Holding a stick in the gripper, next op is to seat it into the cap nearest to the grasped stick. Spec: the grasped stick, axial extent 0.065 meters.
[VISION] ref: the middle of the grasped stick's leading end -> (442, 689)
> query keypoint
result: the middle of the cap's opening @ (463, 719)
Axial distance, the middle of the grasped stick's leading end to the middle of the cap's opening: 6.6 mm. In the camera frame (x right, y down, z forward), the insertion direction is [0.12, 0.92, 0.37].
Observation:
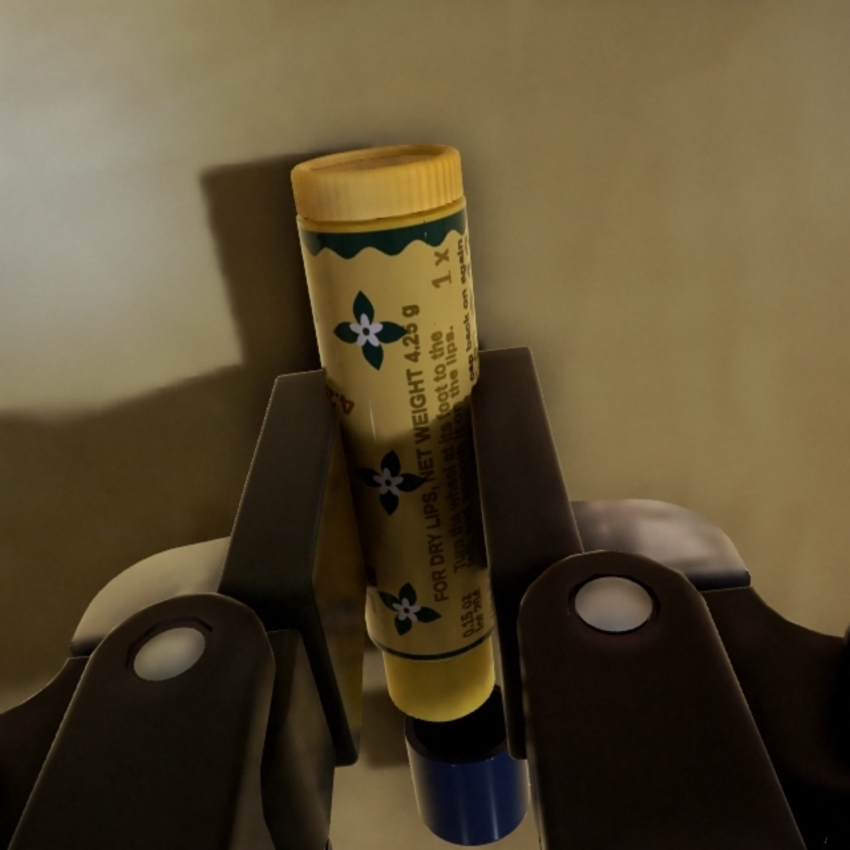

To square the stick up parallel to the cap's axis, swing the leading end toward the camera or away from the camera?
toward
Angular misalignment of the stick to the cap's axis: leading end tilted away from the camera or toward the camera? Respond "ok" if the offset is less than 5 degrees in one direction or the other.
ok
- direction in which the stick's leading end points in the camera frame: [0.11, 0.90, 0.43]
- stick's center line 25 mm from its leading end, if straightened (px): (418, 515)
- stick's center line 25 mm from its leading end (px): (421, 523)
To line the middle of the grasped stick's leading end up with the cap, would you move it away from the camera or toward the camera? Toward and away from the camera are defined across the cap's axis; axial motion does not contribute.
away
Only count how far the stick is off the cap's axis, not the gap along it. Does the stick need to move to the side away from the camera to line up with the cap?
Yes
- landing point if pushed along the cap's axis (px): (448, 730)
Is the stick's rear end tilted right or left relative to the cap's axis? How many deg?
right, 1 degree
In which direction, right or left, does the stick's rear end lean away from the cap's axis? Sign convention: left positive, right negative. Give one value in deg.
-1
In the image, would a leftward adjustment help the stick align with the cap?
No
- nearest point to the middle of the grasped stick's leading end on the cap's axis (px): (458, 678)
